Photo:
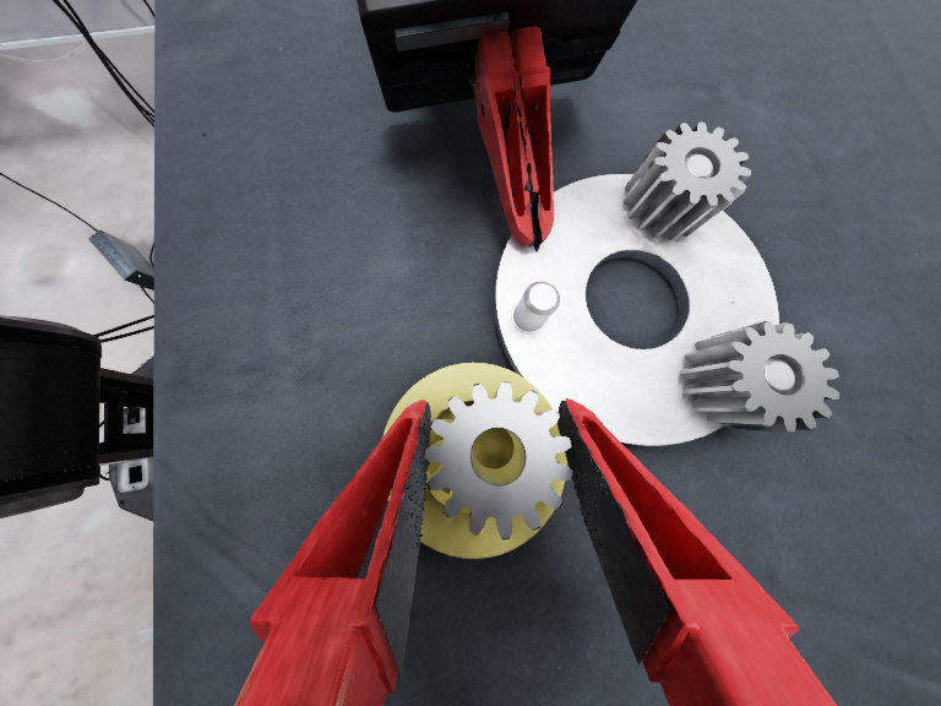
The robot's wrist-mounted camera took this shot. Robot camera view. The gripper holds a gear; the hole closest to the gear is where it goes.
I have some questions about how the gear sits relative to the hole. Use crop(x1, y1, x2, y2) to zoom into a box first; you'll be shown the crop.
crop(310, 290, 570, 550)
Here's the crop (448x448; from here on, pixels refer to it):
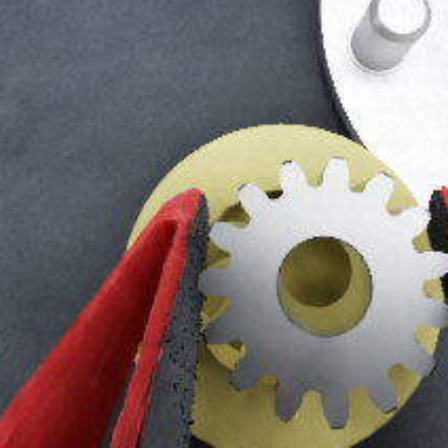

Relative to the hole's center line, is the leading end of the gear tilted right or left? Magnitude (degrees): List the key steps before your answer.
Leading end at (316, 269)
20 mm back along its center line: (322, 281)
If it were straight, that would be at (327, 284)
The difference has a component of 5.0 px left
At about 5.77 px/mm, that's 5.0 / 5.77 = 0.9 mm
Its rear end leans asin(0.9 / 20) = 3° that way, so its leading end points right
=> 3° right

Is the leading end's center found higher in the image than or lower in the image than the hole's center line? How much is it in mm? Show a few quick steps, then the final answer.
Leading end at (316, 269), hole at (283, 284)
Gap along the axis ≈ 9.2 mm
Pushed straight in, it lands at (312, 264)
Its miss has a component of 19.7 px up in the image
Scale that way ≈ 4.57 px/mm
Offset = 19.7 / 4.57 = 4.3 mm
=> 4.3 mm higher

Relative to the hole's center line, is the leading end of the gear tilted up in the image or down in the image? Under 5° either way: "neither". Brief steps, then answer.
Leading end at (316, 269)
20 mm back along its center line: (322, 281)
If it were straight, that would be at (327, 284)
The difference has a component of 3.6 px up in the image
At about 6.04 px/mm, that's 3.6 / 6.04 = 0.6 mm
Its rear end leans asin(0.6 / 20) = 2° that way, so its leading end points down in the image
=> neither

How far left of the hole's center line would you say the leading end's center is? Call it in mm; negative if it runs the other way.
-6.7

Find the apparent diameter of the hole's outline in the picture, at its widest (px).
197

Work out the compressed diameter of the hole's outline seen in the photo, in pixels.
187

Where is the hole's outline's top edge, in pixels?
(283, 188)

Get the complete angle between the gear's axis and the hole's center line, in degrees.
3
